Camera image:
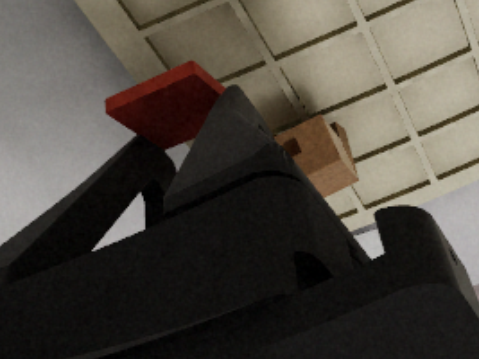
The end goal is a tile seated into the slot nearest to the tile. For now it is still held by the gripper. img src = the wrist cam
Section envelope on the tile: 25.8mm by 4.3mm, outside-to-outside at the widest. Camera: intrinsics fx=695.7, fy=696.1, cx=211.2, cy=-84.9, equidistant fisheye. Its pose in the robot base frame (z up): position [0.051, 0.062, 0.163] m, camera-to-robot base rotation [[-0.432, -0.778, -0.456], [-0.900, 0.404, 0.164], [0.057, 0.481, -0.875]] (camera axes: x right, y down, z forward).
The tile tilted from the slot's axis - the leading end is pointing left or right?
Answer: Right
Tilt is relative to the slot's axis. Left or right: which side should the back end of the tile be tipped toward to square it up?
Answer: Right
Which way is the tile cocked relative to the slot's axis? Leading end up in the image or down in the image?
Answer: Down
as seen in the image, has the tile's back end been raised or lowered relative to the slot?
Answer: it's been raised.
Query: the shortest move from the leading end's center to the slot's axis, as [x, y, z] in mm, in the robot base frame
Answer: [-1.1, -4.4, 3.2]
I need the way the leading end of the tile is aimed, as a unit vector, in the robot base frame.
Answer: [-0.97, -0.10, -0.24]
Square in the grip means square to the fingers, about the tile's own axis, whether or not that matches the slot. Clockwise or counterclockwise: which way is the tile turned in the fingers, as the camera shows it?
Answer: clockwise
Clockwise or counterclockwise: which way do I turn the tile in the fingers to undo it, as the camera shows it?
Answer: counterclockwise
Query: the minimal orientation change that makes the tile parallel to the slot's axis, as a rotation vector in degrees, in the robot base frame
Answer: [2, -5, -6]
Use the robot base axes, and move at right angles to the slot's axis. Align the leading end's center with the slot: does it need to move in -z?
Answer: No
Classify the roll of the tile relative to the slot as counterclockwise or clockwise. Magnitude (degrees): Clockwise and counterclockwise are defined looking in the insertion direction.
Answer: 7 deg clockwise
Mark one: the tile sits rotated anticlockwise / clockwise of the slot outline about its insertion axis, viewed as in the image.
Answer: clockwise
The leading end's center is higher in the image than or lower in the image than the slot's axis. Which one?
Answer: Higher
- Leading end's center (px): (202, 128)
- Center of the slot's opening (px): (257, 164)
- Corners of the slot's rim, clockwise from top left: (214, 175), (295, 136), (301, 152), (219, 191)
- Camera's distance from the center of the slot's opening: 20.8 cm
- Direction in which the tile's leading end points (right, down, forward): [0.50, 0.59, 0.63]
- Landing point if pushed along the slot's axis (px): (241, 159)
